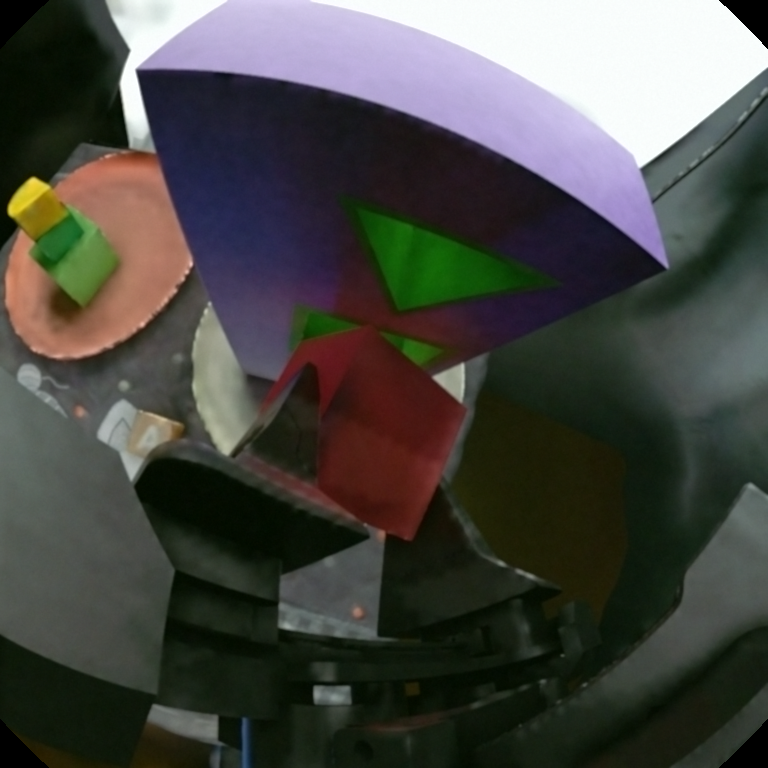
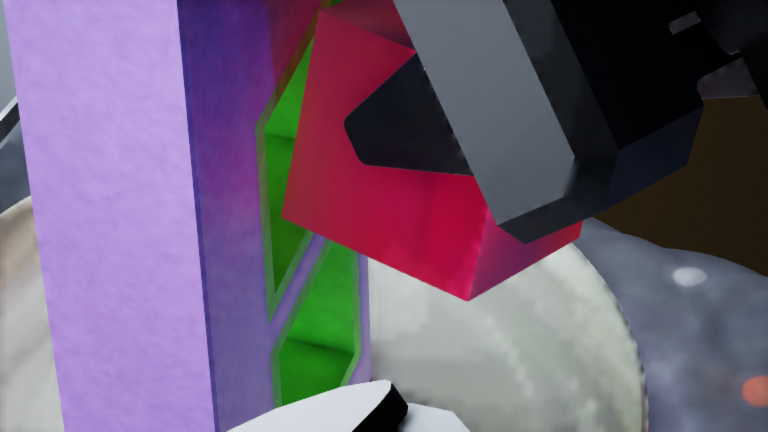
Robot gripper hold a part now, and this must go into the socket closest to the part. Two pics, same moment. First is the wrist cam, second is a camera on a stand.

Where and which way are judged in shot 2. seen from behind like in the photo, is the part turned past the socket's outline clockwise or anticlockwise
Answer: clockwise
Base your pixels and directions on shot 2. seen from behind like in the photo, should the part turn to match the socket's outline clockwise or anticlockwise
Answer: anticlockwise
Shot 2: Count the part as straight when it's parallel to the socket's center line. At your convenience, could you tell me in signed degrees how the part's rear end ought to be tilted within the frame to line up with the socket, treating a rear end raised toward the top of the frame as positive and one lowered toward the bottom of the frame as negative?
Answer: +10.3°
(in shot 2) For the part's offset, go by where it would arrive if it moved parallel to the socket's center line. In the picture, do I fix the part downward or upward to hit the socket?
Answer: Fix it downward in the picture.
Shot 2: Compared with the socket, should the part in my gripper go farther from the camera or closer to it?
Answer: It should go farther from the camera.
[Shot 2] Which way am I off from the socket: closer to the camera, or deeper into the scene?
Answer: Closer to the camera.
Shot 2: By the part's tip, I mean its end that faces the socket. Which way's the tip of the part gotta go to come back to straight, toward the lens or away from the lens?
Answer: Toward
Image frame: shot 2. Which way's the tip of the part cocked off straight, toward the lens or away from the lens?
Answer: Away
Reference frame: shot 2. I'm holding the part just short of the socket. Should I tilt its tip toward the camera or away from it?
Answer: Toward the camera.
